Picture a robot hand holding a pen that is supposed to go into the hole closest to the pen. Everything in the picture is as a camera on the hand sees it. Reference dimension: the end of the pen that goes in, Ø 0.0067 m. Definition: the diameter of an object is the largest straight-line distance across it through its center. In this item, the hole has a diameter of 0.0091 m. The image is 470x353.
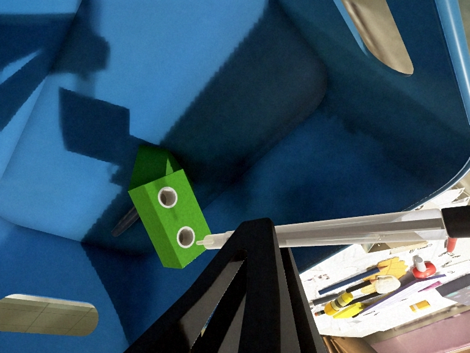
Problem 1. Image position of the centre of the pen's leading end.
(196, 242)
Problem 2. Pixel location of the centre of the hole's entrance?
(186, 237)
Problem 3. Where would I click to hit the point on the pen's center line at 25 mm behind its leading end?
(232, 240)
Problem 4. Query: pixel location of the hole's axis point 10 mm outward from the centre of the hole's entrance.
(197, 236)
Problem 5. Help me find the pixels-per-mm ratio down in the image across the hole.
1.9
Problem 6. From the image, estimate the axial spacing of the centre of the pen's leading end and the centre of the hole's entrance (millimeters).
7.6
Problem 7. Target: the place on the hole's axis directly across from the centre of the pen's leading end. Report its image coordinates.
(194, 236)
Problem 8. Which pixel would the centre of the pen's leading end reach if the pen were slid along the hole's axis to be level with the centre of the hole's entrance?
(188, 243)
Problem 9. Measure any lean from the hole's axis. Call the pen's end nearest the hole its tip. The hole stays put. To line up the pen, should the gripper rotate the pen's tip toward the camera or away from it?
Rotate the tip 4° away from the camera.
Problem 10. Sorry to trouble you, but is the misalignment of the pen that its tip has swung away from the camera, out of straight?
No
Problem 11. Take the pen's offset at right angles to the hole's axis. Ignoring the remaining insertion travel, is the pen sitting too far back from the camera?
Yes.
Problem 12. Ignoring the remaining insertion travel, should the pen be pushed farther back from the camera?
No.
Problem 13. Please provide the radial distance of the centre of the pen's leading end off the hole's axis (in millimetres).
3.6
